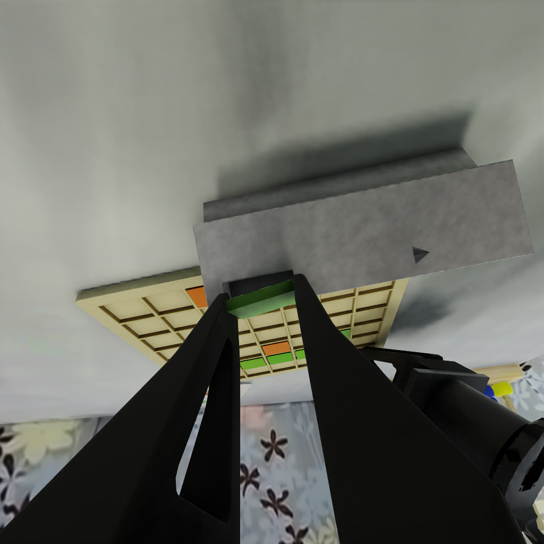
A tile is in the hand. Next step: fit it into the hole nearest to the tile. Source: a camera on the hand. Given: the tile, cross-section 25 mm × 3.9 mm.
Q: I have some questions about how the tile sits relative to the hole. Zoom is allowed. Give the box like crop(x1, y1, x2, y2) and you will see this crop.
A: crop(170, 210, 360, 400)
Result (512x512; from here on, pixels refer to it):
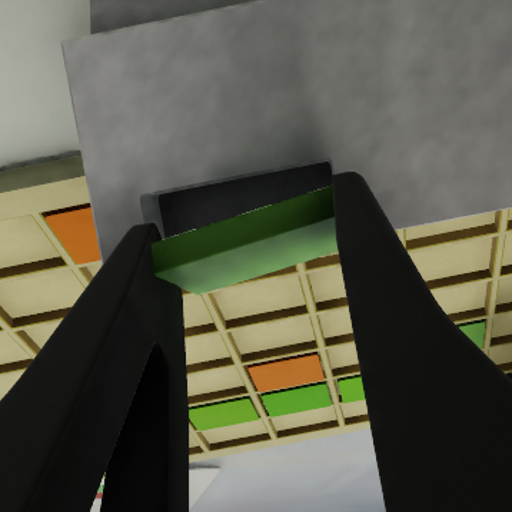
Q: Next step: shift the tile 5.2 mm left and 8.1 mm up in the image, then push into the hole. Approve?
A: Not yet. Swing the tile's tail end 5° right and 12° down in the image, pivoting on its leading end. Twist it 7° clockwise, as seen from its tail end. Then make that move, and slide it straight in.
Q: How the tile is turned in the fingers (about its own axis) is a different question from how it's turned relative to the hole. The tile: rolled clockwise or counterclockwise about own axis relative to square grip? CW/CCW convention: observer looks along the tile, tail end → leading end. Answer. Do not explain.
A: Counterclockwise
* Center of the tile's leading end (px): (273, 258)
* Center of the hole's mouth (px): (239, 203)
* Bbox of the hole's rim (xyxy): [138, 156, 342, 249]
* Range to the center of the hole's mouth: 13.1 cm
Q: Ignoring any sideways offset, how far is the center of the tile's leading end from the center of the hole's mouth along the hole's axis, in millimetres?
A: Hard to tell when looking along the axis: probably 0 to 8 mm. A side view would settle it.
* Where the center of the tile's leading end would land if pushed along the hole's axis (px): (274, 257)
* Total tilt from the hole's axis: 13°
